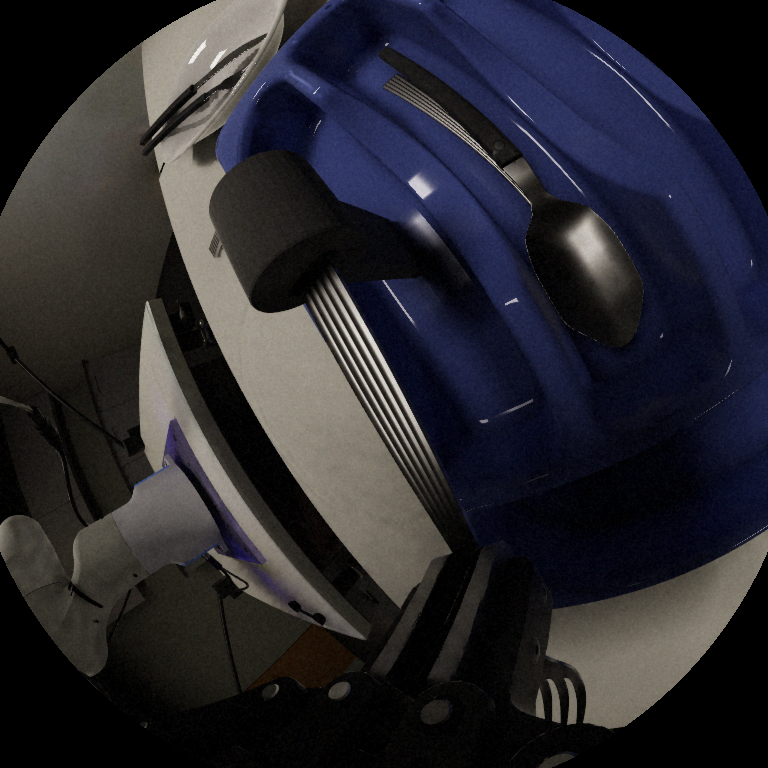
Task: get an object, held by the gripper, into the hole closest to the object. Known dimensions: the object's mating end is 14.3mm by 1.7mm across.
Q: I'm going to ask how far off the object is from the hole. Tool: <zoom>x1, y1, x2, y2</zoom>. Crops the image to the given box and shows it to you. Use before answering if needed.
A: <zoom>200, 190, 490, 480</zoom>
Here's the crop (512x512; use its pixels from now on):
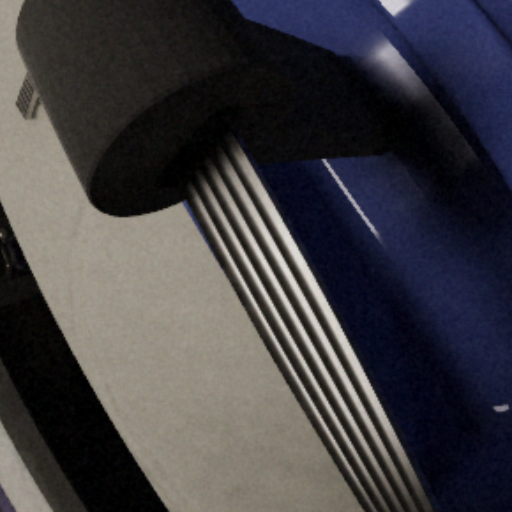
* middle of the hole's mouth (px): x=195, y=148
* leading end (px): x=204, y=157
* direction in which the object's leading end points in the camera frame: [-0.49, -0.86, 0.15]
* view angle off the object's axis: 56.7°
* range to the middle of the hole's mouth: 7.9 cm
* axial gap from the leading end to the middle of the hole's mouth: 2 mm
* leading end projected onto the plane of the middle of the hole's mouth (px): x=199, y=149
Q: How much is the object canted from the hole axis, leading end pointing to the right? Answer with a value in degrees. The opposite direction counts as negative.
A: +2.3
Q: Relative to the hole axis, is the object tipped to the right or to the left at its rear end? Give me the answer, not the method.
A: left
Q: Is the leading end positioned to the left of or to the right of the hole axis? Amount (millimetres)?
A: 0 mm
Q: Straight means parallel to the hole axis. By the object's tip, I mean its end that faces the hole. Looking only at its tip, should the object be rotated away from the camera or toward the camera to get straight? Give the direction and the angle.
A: Toward the camera, 8.7°
